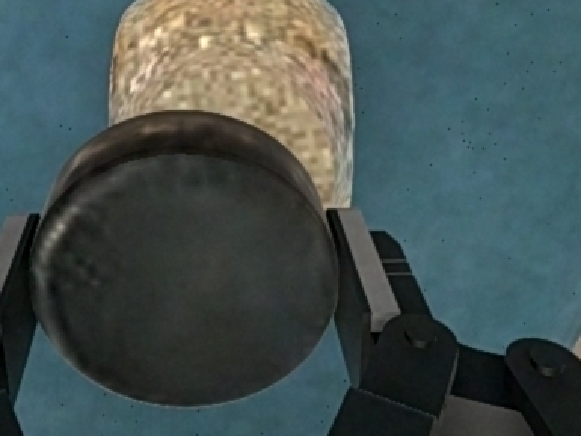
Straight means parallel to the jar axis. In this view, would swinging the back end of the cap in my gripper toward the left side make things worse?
No
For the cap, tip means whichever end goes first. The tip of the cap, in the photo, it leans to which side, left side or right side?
left
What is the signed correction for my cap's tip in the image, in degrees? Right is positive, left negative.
3.7°
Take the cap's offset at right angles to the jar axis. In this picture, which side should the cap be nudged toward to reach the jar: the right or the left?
It should be nudged toward the right.
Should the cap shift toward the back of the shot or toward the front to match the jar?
Toward the front
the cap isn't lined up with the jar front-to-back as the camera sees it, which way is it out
back, away from the camera
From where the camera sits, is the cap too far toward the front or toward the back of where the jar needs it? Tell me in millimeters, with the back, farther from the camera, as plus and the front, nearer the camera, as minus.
+8.3 mm
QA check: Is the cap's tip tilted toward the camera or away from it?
The tip is tilted 11.4° toward the camera.
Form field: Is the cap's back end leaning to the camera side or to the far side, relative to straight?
The back end leans 11.4° to the far side.
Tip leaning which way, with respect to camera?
Toward the camera.
